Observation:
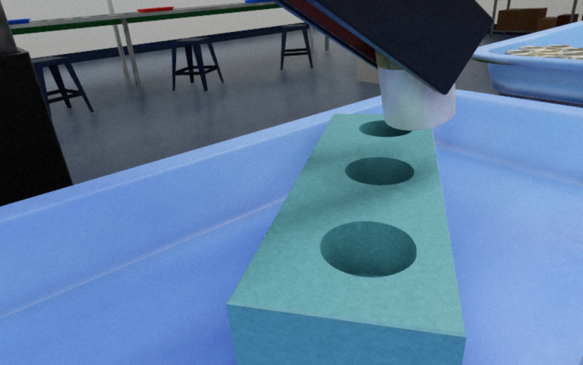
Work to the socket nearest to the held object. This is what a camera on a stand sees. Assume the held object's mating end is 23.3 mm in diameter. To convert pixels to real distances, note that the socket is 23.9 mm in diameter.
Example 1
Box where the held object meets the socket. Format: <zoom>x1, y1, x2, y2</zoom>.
<zoom>320, 40, 560, 280</zoom>
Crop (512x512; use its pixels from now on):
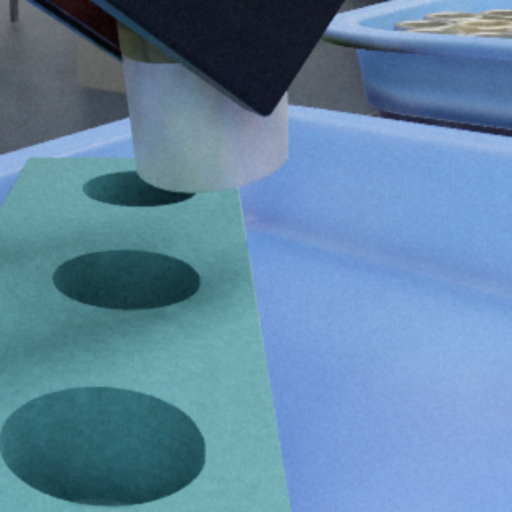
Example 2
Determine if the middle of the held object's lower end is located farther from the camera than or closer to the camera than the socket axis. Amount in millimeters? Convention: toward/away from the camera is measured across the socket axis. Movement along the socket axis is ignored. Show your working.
Bottom at (210, 159), socket at (125, 277)
Gap along the axis ≈ 17.8 mm
Pushed straight in, it lands at (203, 262)
Its miss has a component of 17.8 px farther from the camera
Scale that way ≈ 2.41 px/mm
Offset = 17.8 / 2.41 = 7.4 mm
Answer: 7.4 mm farther
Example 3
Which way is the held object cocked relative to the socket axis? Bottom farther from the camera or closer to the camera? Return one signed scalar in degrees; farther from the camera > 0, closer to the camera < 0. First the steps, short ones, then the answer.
Bottom at (210, 159)
10 mm back along its center line: (206, 99)
If it were straight, that would be at (215, 96)
The difference has a component of 2.2 px closer to the camera
At about 1.47 px/mm, that's 2.2 / 1.47 = 1.5 mm
Its rear end leans asin(1.5 / 10) = 9° that way, so its bottom points farther from the camera
Answer: 9
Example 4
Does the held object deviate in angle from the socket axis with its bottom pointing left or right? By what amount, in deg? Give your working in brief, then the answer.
Bottom at (210, 159)
10 mm back along its center line: (206, 99)
If it were straight, that would be at (215, 96)
The difference has a component of 9.3 px left
At about 6.81 px/mm, that's 9.3 / 6.81 = 1.4 mm
Its rear end leans asin(1.4 / 10) = 8° that way, so its bottom points right
Answer: 8° right
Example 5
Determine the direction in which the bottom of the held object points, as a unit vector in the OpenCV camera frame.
[0.23, 0.83, 0.51]
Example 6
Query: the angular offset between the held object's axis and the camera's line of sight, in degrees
65
